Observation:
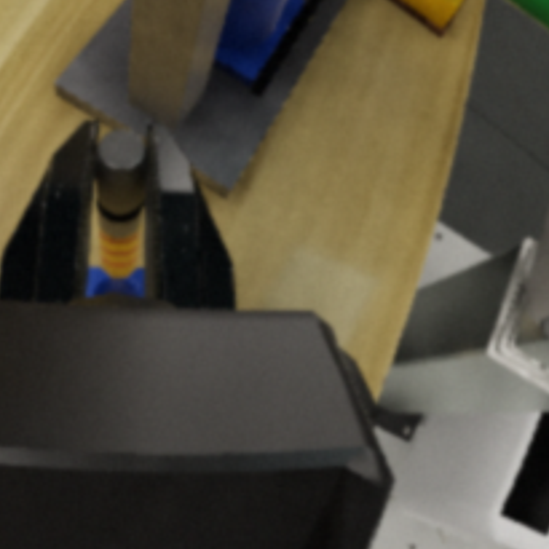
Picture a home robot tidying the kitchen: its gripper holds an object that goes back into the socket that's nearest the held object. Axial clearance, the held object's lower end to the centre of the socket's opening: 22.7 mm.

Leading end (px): (118, 261)
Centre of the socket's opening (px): (115, 298)
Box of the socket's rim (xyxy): [94, 277, 136, 319]
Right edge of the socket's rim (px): (137, 298)
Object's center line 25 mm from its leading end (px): (119, 227)
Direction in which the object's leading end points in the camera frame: [-0.07, 0.49, 0.87]
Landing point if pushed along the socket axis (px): (118, 275)
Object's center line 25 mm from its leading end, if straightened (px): (119, 241)
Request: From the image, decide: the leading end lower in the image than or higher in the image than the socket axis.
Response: Higher
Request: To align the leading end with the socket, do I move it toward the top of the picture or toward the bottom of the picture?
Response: Down
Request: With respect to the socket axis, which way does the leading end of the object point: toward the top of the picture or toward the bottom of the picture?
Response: Down
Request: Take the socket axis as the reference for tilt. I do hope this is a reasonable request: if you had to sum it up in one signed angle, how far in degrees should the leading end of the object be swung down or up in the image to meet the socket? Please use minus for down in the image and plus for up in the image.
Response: +9°
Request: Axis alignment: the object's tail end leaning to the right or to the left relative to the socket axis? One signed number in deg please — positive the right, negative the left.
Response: 0
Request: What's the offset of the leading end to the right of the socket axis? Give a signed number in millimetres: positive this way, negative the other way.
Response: +1
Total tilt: 9 degrees
